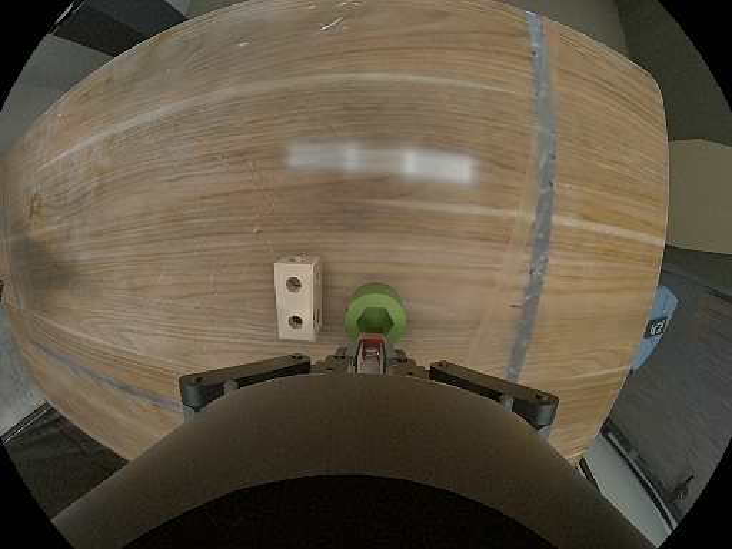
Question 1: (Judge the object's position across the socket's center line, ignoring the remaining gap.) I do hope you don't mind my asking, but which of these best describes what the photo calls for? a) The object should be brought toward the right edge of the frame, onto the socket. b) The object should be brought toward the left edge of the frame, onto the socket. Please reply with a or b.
a
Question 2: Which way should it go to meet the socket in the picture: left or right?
Right
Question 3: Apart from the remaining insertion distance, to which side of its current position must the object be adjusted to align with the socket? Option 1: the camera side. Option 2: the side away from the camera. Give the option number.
1
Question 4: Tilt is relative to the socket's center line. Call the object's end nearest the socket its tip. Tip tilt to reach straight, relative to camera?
7° toward the camera.
